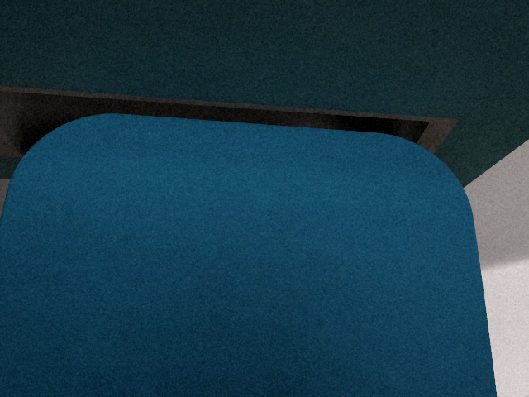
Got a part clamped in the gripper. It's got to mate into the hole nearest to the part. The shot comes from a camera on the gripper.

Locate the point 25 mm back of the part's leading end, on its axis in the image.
(235, 359)
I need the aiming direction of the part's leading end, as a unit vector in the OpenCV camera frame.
[0.03, -0.90, 0.44]
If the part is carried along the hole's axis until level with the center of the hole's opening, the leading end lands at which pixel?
(247, 135)
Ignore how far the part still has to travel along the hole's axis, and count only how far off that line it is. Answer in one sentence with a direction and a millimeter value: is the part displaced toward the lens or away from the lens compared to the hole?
It is displaced 2.3 mm toward the lens.
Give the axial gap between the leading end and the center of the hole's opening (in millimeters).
2.7 mm
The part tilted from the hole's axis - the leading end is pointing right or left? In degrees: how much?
right, 0.3 deg
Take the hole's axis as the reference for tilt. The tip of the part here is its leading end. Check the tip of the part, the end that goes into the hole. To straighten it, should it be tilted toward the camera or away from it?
Toward the camera
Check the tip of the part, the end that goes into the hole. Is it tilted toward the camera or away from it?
Away from it
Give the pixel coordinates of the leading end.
(246, 155)
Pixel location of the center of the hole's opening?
(209, 140)
